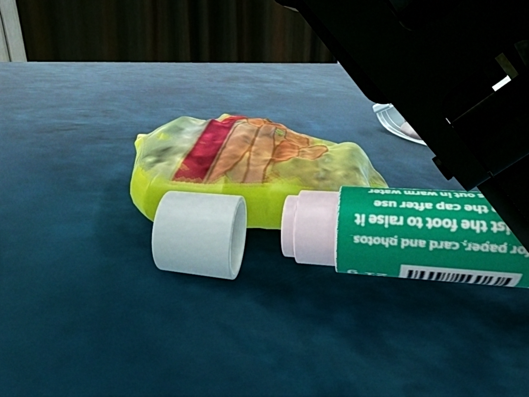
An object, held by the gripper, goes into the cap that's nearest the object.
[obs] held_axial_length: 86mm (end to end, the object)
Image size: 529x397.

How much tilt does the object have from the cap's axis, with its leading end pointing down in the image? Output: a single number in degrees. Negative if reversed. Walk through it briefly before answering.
Leading end at x=286, y=225
50 mm back along its center line: x=458, y=236
If it were straight, that would be at x=454, y=242
The difference has a component of 6.2 px up in the image
At about 3.44 px/mm, that's 6.2 / 3.44 = 1.8 mm
Its tail end leans asin(1.8 / 50) = 2° that way, so its leading end points down in the image
Answer: 2
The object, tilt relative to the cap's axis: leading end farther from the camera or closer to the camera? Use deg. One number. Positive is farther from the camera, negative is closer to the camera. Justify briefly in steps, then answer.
If it were straight, the object would be seen about 86° from end-on
It's seen about 80° from end-on
Its tail end leans 86 - 80 = 6° closer to the camera, so its leading end points farther from the camera
Answer: 6
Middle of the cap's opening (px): x=238, y=237
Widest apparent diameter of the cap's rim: 73 px
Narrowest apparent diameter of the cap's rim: 13 px
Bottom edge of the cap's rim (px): x=235, y=274
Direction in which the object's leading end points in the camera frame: [-0.97, -0.05, 0.22]
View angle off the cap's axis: 80°
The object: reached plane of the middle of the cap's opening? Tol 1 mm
No
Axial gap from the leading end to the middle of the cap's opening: 14.6 mm
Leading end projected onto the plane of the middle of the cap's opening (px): x=240, y=220
